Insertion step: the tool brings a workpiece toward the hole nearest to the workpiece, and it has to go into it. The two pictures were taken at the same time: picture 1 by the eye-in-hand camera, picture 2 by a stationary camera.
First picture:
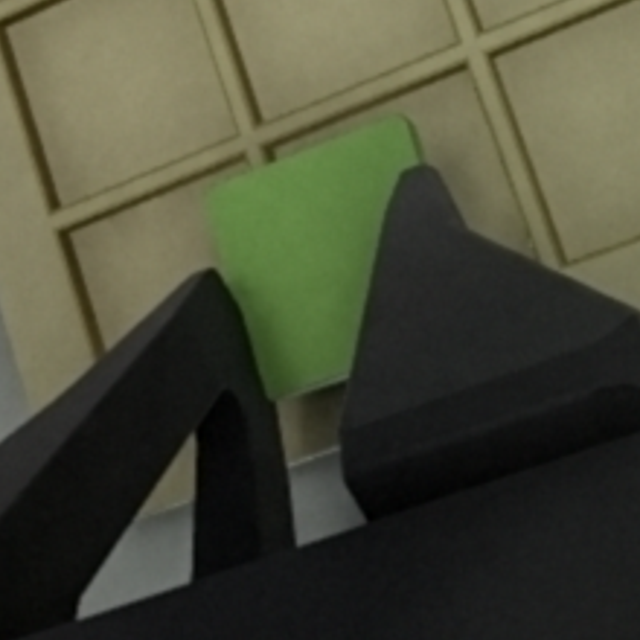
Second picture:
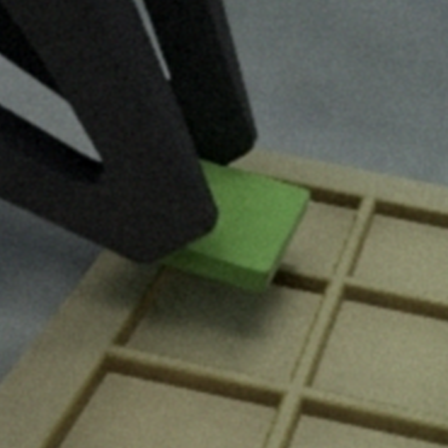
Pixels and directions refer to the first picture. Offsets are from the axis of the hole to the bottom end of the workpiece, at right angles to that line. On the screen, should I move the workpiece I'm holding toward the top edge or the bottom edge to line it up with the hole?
top
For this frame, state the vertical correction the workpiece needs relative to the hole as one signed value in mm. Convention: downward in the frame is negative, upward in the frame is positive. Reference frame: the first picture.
+6.9 mm
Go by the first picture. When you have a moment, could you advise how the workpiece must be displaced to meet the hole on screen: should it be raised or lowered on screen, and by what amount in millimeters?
Raised, 6.9 mm
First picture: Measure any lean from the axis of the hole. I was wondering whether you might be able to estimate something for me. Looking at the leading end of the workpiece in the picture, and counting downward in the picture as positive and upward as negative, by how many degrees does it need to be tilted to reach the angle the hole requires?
-5°
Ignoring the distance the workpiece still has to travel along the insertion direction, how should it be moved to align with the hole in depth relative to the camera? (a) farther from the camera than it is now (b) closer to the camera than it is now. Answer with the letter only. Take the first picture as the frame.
b
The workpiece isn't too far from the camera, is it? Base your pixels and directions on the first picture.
Yes, it is.
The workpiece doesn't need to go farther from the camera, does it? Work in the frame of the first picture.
No, it doesn't.
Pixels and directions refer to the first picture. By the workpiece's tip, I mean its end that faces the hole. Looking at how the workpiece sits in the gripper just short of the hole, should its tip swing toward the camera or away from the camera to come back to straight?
Its tip should swing 3° away from the camera.
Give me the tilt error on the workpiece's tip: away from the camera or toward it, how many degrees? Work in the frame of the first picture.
Toward the camera, 3°
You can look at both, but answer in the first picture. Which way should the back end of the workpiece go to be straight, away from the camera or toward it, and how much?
Toward the camera, 3 degrees.
